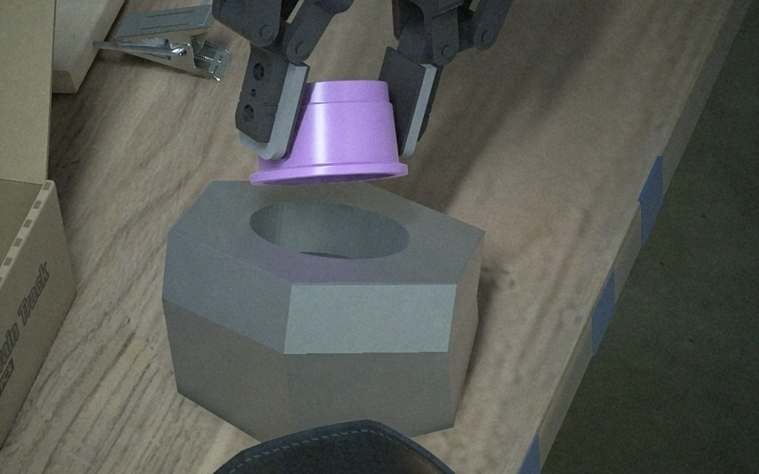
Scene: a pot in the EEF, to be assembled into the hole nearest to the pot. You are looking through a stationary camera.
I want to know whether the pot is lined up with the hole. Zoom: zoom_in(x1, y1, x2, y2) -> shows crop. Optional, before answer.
zoom_in(130, 10, 470, 350)
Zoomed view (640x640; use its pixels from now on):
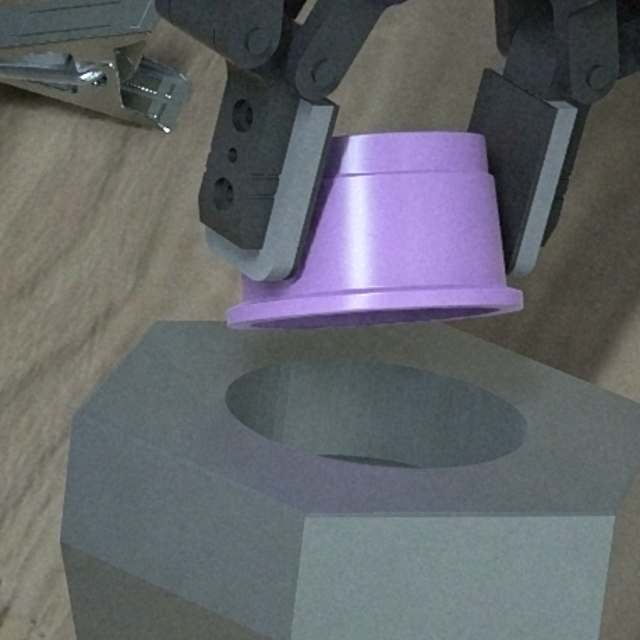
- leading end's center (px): (375, 317)
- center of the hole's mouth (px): (377, 412)
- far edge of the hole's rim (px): (383, 362)
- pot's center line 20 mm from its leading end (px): (369, 216)
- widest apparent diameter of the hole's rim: 304 px
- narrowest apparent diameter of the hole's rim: 102 px
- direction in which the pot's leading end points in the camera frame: [0.06, 1.00, -0.03]
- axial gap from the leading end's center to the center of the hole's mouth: 18.7 mm
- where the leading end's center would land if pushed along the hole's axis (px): (364, 407)
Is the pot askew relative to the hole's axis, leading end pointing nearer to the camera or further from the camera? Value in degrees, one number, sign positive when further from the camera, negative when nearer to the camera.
-21.9
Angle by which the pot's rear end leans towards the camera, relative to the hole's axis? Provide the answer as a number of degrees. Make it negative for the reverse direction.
-21.9
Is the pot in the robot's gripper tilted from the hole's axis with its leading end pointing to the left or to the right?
right
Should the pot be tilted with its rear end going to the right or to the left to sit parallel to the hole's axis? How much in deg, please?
10.6° right
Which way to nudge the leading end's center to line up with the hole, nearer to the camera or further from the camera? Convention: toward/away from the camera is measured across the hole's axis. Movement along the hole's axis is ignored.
nearer
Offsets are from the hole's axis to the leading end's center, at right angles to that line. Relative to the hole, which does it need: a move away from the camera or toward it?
toward
